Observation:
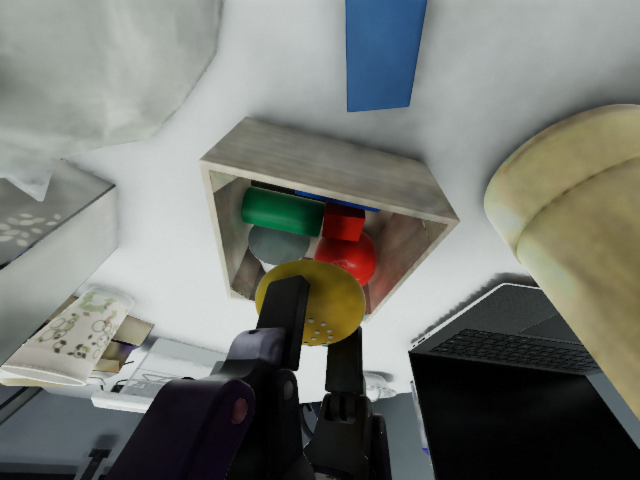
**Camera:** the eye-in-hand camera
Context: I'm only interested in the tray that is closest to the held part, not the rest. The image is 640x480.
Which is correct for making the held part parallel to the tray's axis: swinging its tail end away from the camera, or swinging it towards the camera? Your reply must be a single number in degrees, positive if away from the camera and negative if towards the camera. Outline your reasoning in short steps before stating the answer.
If it were straight, the held part would be seen about 61° from end-on
It's seen about 53° from end-on
Its tail end leans 61 - 53 = 8° towards the camera, so its leading end points away from the camera
Answer: 8

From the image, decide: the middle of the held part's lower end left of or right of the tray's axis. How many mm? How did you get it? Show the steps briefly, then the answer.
Leading end at [311, 296], tray at [313, 270]
Gap along the axis ≈ 19.8 mm
Pushed straight in, it lands at [314, 270]
Its miss has a component of 1.2 px right
Scale that way ≈ 1.45 px/mm
Offset = 1.2 / 1.45 = 0.8 mm
Answer: right, 0.8 mm

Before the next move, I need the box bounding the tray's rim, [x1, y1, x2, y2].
[208, 169, 451, 320]

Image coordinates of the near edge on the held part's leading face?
[316, 258]

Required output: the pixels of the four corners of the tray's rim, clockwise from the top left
[208, 169], [451, 224], [364, 320], [231, 297]

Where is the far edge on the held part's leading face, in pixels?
[307, 324]

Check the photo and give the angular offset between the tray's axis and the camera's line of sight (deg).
54 degrees

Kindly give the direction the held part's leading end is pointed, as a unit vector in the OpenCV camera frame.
[0.07, -0.61, 0.79]

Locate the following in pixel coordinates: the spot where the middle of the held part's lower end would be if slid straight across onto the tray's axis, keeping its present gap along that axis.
[310, 296]
